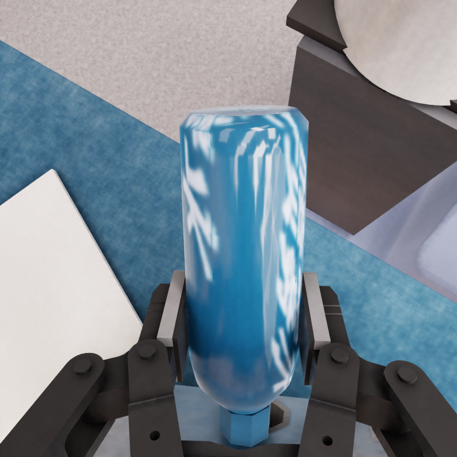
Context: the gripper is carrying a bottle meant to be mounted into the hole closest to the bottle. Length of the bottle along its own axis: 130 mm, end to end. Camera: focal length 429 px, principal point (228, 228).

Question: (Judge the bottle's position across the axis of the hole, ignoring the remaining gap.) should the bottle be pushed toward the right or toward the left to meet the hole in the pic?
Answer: toward the right
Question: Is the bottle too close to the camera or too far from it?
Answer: Too close
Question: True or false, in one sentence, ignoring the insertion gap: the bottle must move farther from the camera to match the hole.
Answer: True, it must move farther from the camera.
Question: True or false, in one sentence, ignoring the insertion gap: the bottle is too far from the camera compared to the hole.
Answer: False, it is not too far from the camera.
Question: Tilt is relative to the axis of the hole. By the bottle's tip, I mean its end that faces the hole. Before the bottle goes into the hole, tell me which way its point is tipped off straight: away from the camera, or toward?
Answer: Away
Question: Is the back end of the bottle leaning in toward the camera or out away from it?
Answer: toward
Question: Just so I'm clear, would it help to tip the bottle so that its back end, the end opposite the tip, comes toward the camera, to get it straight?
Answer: No
